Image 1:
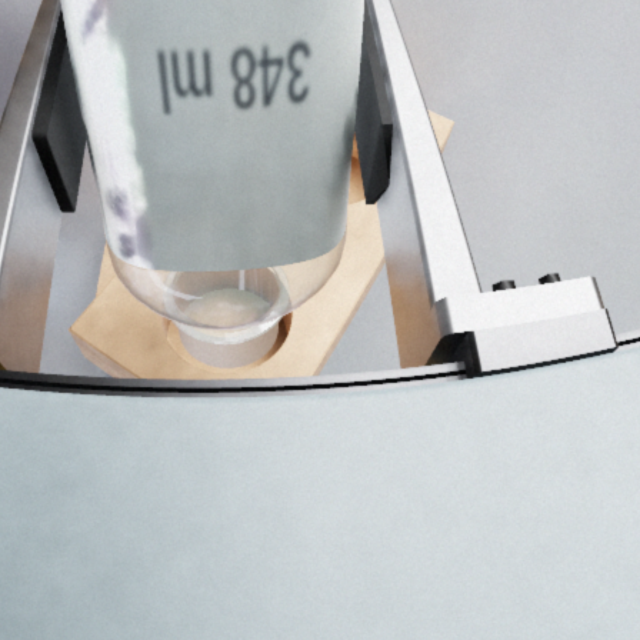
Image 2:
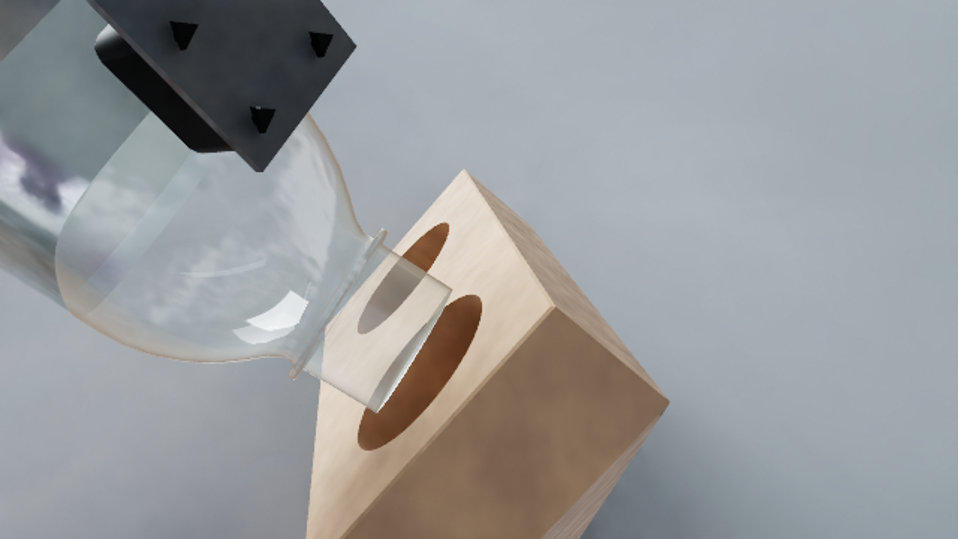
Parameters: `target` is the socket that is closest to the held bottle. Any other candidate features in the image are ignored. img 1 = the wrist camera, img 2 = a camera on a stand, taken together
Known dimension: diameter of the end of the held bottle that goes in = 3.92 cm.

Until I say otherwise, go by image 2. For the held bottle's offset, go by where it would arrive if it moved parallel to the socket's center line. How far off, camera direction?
7.0 mm too close to the camera.
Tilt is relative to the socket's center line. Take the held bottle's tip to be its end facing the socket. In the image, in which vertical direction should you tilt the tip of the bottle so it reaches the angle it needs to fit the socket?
Down
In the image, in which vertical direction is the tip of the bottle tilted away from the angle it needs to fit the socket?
Up
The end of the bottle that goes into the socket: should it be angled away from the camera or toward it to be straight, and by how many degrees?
Away from the camera, 13°
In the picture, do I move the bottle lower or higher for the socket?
Move it lower in the picture.
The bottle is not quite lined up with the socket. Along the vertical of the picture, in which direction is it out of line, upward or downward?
Upward
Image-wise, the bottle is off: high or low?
High
